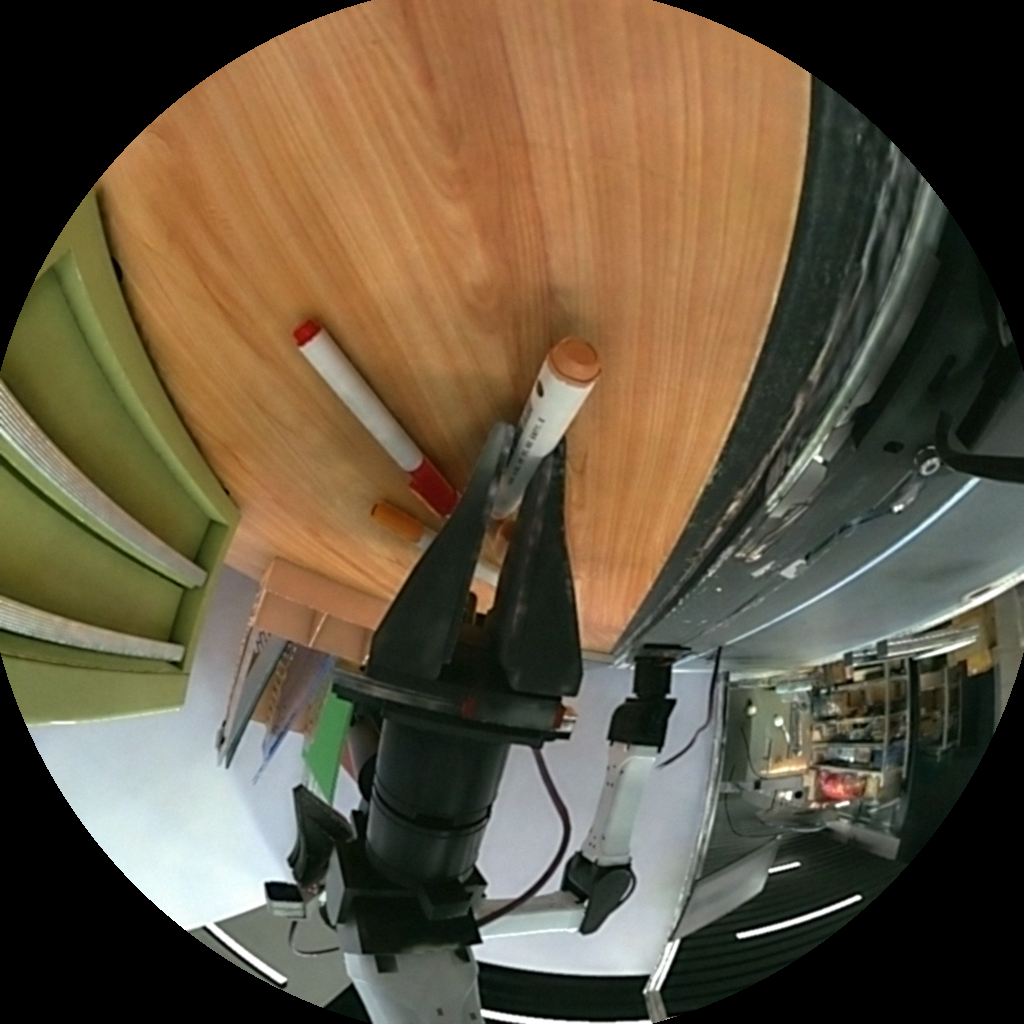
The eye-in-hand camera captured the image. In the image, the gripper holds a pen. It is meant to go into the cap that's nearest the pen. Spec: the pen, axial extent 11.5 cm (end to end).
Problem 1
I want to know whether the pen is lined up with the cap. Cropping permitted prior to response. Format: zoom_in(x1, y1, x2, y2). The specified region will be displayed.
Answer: zoom_in(440, 460, 540, 560)
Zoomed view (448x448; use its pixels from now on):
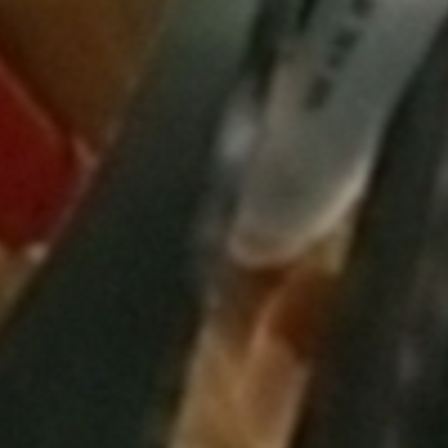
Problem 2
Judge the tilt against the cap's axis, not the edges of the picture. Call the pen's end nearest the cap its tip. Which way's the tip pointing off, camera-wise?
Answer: Away from the camera.
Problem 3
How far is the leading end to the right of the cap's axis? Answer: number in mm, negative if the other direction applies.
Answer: -10
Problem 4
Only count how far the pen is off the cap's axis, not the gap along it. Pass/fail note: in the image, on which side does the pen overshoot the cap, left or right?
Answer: Left
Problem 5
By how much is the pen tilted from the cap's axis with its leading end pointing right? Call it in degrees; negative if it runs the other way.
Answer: -5
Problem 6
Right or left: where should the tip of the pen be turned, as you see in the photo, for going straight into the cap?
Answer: right
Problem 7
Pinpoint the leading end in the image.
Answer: (244, 261)
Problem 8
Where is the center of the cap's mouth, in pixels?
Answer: (318, 316)
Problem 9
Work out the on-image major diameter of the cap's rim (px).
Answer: 95
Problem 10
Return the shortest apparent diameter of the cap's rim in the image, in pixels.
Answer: 85
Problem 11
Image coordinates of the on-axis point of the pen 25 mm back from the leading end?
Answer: (286, 179)
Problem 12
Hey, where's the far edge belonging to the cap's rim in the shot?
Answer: (331, 276)
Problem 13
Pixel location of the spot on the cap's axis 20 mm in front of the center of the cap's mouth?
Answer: (348, 239)
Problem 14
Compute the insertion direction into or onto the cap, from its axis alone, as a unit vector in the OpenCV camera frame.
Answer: [-0.16, 0.44, 0.88]
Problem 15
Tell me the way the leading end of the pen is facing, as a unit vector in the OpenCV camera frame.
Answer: [-0.20, 0.33, 0.92]
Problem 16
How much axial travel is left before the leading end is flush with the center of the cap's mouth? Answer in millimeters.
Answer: 8 mm
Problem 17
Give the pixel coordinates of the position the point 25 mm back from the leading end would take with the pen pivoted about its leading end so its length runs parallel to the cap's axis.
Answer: (274, 150)
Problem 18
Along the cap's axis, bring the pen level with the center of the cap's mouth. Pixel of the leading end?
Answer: (235, 292)
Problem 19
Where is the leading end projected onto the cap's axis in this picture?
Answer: (330, 286)
